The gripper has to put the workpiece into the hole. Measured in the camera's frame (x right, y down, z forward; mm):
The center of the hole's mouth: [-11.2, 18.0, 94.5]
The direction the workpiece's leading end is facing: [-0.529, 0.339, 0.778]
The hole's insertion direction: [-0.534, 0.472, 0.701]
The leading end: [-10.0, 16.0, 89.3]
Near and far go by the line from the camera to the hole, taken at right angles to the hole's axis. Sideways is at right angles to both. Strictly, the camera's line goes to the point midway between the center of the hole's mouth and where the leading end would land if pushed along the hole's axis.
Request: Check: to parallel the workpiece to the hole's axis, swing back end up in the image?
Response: Yes

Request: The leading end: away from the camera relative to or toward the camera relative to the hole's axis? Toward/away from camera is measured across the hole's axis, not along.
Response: Toward

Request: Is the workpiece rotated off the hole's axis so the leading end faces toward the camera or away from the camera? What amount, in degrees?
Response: Away, 6.2°
